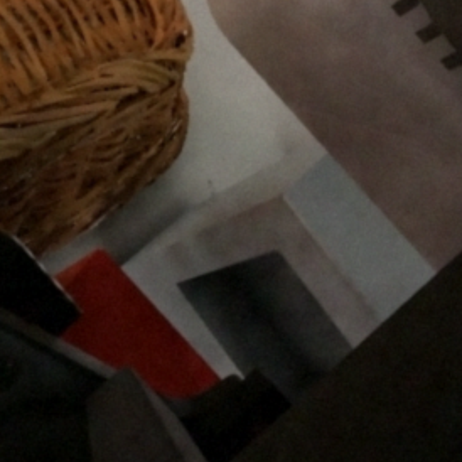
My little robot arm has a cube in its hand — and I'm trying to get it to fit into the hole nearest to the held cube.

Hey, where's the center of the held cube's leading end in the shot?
[113, 335]
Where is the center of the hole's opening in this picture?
[275, 342]
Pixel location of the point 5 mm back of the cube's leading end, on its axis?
[104, 347]
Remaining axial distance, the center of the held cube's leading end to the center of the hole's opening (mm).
28.9 mm
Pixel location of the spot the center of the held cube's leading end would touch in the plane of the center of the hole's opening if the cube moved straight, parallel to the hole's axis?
[175, 278]
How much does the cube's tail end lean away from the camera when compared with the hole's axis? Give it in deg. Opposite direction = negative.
-10
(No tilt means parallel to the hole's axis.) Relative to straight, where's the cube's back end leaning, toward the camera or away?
It's leaning toward the camera.
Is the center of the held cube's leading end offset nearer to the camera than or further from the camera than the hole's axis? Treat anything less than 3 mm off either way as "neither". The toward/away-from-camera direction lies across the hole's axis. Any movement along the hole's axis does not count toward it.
further
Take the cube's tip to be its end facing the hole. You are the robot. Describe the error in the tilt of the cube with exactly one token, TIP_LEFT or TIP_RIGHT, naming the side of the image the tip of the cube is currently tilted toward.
TIP_LEFT
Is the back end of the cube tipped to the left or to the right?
right
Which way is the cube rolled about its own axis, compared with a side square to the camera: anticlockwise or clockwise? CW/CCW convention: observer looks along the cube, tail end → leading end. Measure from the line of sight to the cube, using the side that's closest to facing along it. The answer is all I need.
clockwise
